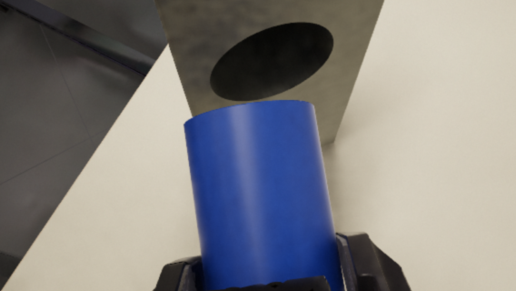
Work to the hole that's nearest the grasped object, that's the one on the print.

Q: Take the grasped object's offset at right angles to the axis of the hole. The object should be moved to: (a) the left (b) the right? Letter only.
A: b
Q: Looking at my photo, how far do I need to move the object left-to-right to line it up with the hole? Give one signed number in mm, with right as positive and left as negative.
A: +16.1 mm
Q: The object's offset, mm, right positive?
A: -16.1 mm
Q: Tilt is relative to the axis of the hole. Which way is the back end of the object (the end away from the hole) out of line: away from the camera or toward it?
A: Away from the camera
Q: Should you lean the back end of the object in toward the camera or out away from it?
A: toward
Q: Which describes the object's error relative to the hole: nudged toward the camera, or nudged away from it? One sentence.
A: It's nudged toward the camera.
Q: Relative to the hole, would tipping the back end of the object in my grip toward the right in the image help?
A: Yes
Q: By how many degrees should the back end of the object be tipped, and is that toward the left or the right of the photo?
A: 12.6°, toward the right.
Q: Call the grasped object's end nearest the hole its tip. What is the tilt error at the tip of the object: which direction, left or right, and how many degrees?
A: Right, 12.6°
